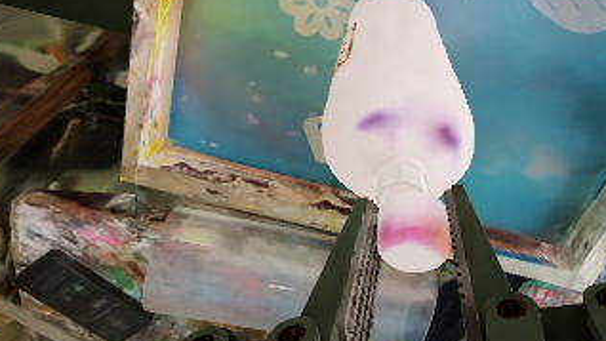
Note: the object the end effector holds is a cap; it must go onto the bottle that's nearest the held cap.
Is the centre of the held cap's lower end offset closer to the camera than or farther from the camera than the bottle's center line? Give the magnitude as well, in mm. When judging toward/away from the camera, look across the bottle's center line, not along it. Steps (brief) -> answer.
Leading end at (413, 217), bottle at (401, 201)
Gap along the axis ≈ 14.5 mm
Pushed straight on, it lands at (411, 192)
Its miss has a component of 8.8 px closer to the camera
Scale that way ≈ 1.84 px/mm
Offset = 8.8 / 1.84 = 4.8 mm
=> Closer, 4.8 mm
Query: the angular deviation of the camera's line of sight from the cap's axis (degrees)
45°
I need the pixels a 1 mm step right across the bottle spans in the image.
2.3
